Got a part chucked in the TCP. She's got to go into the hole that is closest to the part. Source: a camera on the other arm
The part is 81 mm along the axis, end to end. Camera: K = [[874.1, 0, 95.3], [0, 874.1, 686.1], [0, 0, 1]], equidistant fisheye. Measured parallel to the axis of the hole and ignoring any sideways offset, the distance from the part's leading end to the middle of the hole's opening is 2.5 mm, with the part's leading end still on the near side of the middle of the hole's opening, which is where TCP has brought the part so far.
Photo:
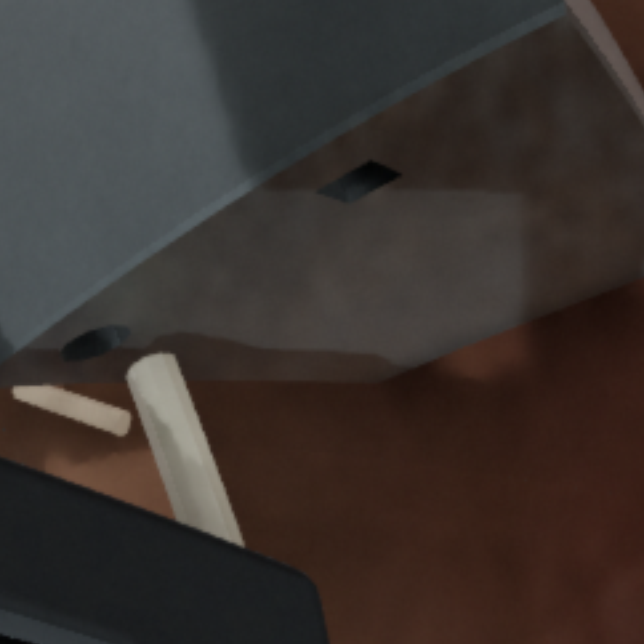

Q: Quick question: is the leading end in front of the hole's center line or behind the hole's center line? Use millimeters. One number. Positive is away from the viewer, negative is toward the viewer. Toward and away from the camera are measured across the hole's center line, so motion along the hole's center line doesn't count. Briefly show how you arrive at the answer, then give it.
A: Leading end at (149, 366), hole at (94, 343)
Gap along the axis ≈ 2.5 mm
Pushed straight in, it lands at (139, 337)
Its miss has a component of 8.3 px away from the viewer
Scale that way ≈ 3.83 px/mm
Offset = 8.3 / 3.83 = 2.2 mm
=> 2.2
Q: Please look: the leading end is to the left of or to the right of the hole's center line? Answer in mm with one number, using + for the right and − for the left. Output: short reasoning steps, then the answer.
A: Leading end at (149, 366), hole at (94, 343)
Gap along the axis ≈ 2.5 mm
Pushed straight in, it lands at (139, 337)
Its miss has a component of 44.7 px to the right
Scale that way ≈ 12.77 px/mm
Offset = 44.7 / 12.77 = 3.5 mm
=> 3.5
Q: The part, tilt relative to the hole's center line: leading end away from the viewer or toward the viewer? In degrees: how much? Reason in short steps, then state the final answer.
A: If it were straight, the part would be seen about 74° from end-on
It's seen about 66° from end-on
Its tail end leans 74 - 66 = 8° toward the viewer, so its leading end points away from the viewer
=> Away, 8°
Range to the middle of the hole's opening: 6.9 cm
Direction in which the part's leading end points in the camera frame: [-0.30, -0.95, 0.09]
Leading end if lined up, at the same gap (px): (104, 372)
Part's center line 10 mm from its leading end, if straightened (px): (189, 483)
